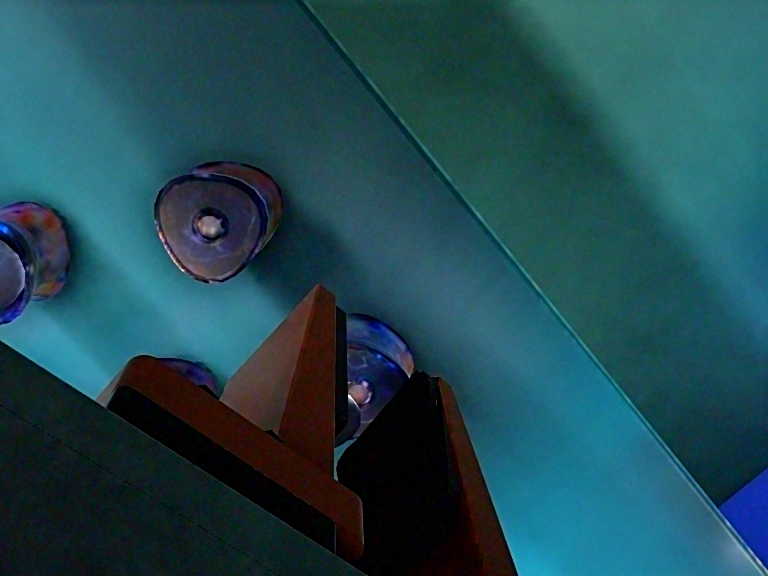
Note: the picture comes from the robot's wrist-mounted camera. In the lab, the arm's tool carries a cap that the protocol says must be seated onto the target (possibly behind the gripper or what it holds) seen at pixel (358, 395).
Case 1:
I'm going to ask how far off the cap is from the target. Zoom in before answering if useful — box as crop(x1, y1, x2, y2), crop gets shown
crop(140, 276, 440, 576)
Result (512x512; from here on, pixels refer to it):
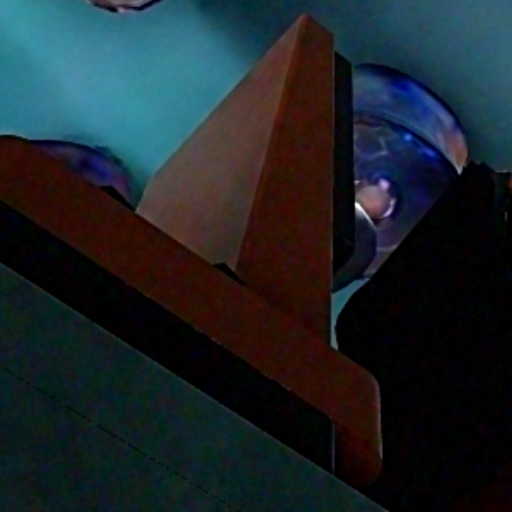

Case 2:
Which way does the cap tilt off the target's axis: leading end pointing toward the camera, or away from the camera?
Toward

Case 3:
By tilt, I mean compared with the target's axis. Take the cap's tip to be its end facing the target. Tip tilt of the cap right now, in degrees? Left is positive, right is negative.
-3°

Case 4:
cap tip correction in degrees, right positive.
-3

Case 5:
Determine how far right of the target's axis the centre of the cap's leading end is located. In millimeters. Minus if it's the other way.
-9

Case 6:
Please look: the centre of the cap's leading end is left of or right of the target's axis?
Left

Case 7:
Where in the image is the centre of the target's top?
(372, 203)

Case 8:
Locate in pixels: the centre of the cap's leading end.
(290, 235)

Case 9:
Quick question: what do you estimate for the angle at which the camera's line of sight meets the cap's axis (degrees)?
45

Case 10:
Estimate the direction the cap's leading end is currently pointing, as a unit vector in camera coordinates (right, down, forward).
[0.12, -0.55, 0.83]

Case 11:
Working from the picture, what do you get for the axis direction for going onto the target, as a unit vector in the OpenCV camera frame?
[0.01, -0.28, 0.96]

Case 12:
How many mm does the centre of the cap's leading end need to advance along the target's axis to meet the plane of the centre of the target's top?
14 mm

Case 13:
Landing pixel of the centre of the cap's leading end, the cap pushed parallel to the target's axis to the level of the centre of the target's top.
(302, 186)

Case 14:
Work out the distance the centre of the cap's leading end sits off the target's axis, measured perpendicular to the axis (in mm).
9
